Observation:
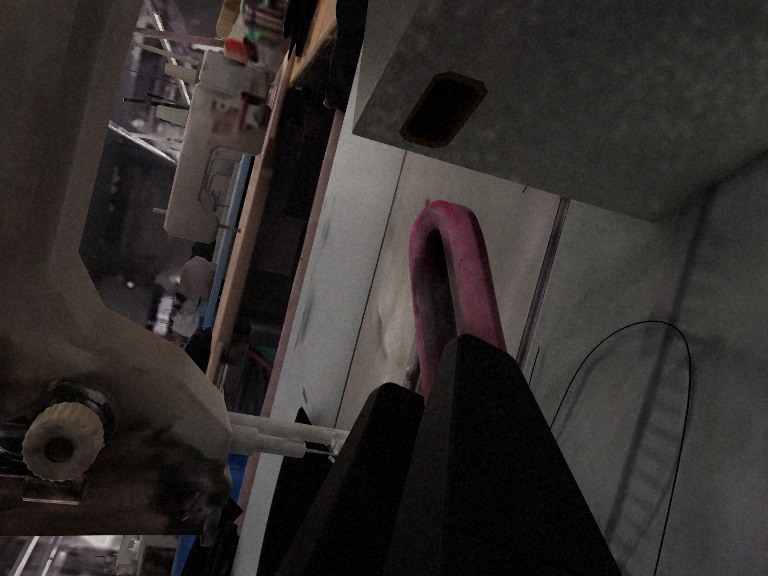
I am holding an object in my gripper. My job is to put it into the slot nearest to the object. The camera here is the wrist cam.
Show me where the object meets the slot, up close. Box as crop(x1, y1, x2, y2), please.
crop(280, 10, 690, 420)
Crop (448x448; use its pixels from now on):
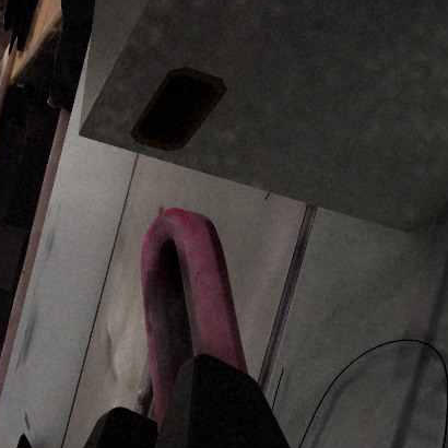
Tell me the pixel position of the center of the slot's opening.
x=176, y=112
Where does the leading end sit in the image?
x=172, y=216
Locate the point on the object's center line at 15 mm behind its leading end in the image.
x=185, y=293
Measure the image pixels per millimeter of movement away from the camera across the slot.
3.9
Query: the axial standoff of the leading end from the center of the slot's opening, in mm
16.0 mm
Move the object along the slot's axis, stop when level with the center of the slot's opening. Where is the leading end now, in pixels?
x=176, y=141
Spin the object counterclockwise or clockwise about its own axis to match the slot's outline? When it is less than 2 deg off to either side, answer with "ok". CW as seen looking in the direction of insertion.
Counterclockwise
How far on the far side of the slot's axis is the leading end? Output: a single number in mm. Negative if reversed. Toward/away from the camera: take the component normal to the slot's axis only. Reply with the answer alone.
+7.8
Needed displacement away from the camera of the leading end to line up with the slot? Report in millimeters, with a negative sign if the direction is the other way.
-7.8
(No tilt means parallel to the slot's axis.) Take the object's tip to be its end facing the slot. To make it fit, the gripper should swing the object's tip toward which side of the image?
Right
